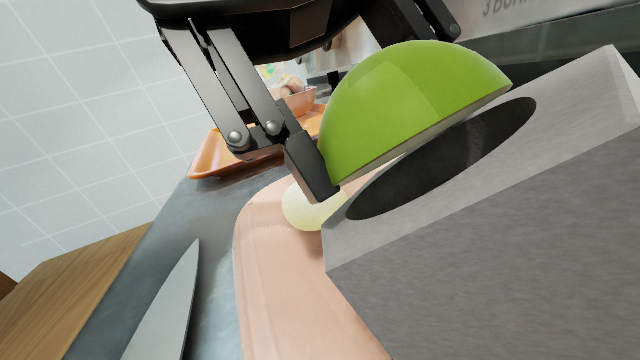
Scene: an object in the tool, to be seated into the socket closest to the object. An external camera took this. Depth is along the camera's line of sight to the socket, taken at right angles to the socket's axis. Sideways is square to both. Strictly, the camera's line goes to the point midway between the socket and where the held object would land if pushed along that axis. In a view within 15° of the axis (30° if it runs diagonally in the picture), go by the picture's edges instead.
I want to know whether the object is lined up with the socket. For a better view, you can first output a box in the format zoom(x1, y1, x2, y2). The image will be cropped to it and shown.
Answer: zoom(280, 0, 640, 360)
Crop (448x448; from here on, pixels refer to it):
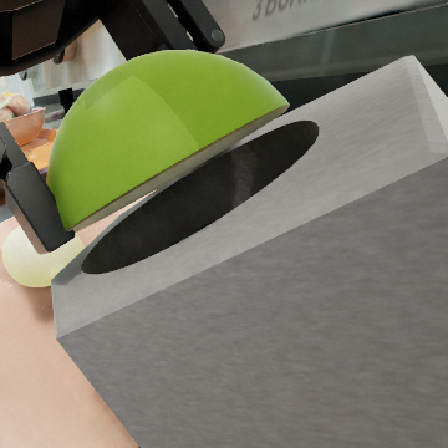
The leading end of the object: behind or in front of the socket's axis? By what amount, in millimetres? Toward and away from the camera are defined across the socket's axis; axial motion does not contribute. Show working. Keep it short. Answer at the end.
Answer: Leading end at [153, 187], socket at [170, 204]
Gap along the axis ≈ 5.9 mm
Pushed straight in, it lands at [168, 205]
Its miss has a component of 0.1 px away from the viewer
Scale that way ≈ 0.82 px/mm
Offset = 0.1 / 0.82 = 0.1 mm
Answer: 0.1 mm behind
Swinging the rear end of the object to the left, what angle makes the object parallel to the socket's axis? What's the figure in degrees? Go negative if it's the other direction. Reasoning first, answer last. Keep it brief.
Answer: Leading end at [153, 187]
20 mm back along its center line: [113, 121]
If it were straight, that would be at [104, 124]
The difference has a component of 9.1 px to the right
At about 4.25 px/mm, that's 9.1 / 4.25 = 2.1 mm
Its rear end leans asin(2.1 / 20) = 6° that way, so its leading end points to the left
Answer: 6
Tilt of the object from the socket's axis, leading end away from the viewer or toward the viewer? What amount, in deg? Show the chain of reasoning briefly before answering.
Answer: If it were straight, the object would be seen about 83° from end-on
It's seen about 92° from end-on
Its rear end leans 92 - 83 = 9° away from the viewer, so its leading end points toward the viewer
Answer: 9 degrees toward
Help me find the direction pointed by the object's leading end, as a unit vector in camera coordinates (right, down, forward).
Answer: [0.48, 0.87, -0.12]
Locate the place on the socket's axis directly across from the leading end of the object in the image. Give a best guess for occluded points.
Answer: [156, 185]
